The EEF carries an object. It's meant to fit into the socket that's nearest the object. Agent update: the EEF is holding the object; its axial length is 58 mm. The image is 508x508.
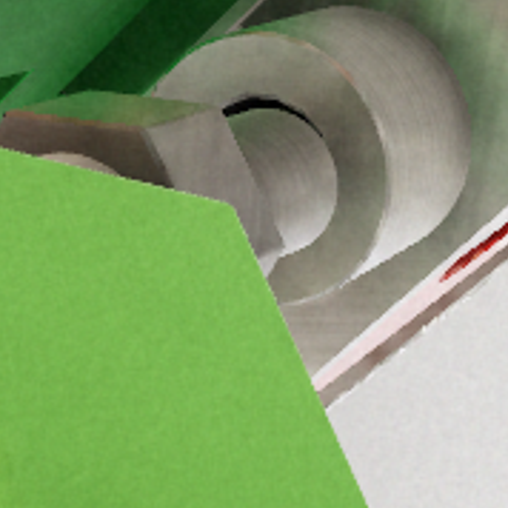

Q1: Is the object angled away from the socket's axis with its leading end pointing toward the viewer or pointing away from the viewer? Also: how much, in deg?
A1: Toward, 2.6 deg
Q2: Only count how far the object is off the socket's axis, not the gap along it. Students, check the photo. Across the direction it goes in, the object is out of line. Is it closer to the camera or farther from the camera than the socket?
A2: Closer
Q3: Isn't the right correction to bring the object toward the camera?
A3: No
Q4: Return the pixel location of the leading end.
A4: (274, 179)
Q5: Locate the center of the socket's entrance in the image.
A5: (260, 170)
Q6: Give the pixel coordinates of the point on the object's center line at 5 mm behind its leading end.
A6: (239, 193)
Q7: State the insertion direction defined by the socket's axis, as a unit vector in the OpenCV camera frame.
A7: [0.33, -0.17, 0.93]
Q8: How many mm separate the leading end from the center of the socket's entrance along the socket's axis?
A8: 5.4 mm
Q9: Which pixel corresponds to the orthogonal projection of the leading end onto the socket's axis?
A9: (226, 182)
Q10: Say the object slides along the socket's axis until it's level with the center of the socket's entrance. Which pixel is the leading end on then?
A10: (306, 167)
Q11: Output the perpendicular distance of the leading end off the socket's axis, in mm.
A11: 3.6 mm
